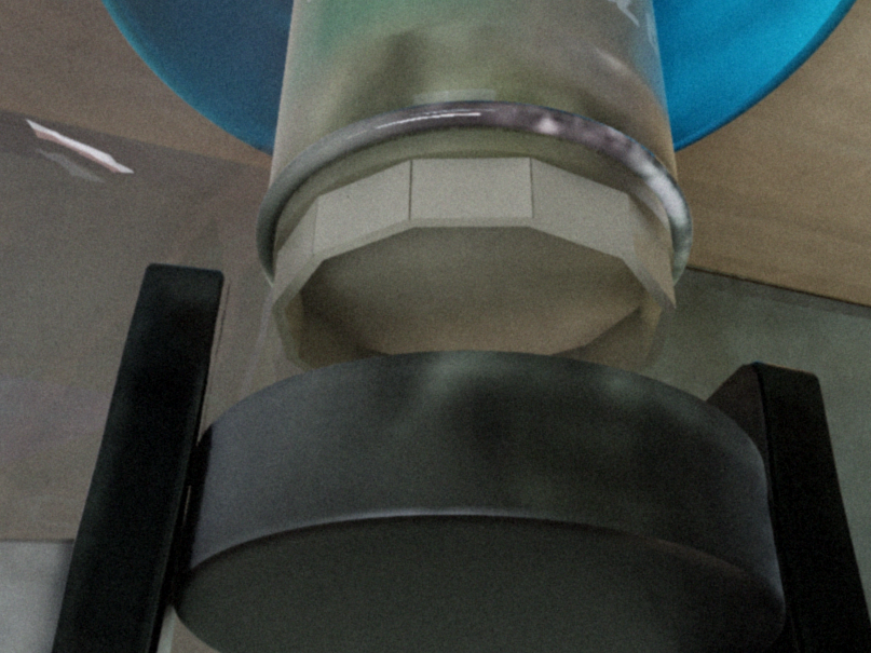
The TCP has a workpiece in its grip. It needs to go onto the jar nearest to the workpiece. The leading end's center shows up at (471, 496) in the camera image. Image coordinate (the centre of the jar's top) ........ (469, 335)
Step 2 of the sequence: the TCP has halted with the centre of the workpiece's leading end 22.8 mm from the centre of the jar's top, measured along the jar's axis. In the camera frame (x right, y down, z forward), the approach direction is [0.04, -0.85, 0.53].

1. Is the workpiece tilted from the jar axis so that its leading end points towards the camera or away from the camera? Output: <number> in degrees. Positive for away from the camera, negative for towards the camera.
2.7
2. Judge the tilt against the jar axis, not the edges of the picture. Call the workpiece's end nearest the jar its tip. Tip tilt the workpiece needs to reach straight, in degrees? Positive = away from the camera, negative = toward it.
-2.7°
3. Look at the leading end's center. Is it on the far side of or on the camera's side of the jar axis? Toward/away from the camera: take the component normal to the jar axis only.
camera's side
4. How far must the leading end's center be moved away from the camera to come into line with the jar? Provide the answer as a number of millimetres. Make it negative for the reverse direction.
10.0
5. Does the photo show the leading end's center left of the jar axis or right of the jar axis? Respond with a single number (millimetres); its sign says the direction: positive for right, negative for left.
0.0
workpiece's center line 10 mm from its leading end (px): (470, 606)
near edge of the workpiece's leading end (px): (470, 347)
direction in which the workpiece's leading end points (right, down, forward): [0.05, -0.82, 0.57]
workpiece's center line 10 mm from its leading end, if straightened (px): (471, 608)
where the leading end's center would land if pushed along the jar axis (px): (470, 285)
